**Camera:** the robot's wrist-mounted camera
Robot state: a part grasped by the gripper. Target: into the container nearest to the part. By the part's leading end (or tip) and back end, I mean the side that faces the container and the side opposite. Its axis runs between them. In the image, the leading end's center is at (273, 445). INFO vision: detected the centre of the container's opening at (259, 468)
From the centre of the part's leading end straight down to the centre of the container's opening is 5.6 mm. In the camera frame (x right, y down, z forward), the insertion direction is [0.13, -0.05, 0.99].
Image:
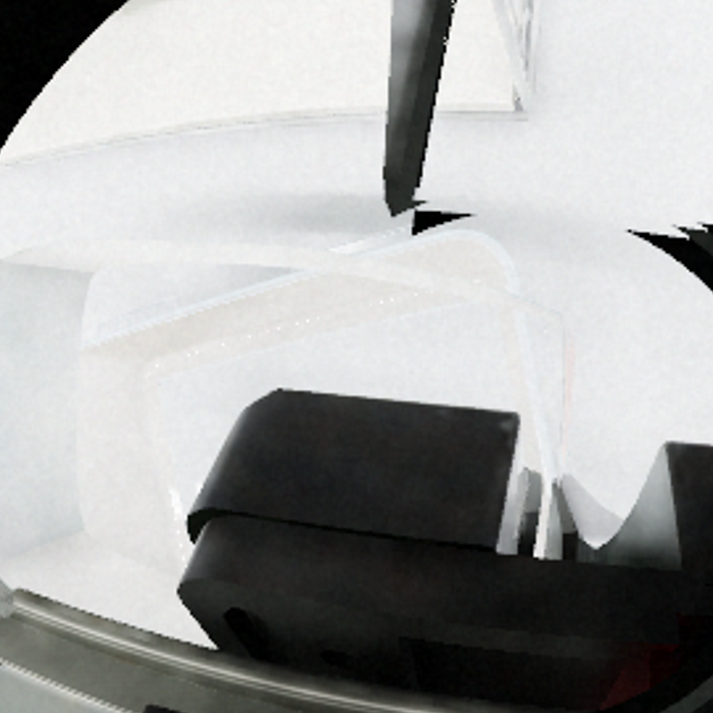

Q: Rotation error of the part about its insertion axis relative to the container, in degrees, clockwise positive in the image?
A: +19
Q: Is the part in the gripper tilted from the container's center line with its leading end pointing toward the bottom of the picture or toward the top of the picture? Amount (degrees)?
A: 2° up
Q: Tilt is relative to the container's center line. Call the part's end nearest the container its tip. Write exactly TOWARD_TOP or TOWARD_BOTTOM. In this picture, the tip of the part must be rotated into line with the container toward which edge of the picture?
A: TOWARD_BOTTOM
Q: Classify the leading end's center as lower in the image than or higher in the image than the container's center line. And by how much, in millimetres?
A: 6 mm higher
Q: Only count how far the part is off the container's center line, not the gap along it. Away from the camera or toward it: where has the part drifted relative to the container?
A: Toward it
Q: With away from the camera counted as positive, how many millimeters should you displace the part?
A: 11 mm
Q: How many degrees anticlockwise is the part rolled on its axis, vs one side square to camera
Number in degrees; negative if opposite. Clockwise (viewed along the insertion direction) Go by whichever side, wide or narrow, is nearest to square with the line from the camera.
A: -24
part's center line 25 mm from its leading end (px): (233, 457)
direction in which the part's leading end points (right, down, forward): [0.13, -0.09, 0.99]
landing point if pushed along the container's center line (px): (281, 443)
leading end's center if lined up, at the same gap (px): (250, 470)
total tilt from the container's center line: 2°
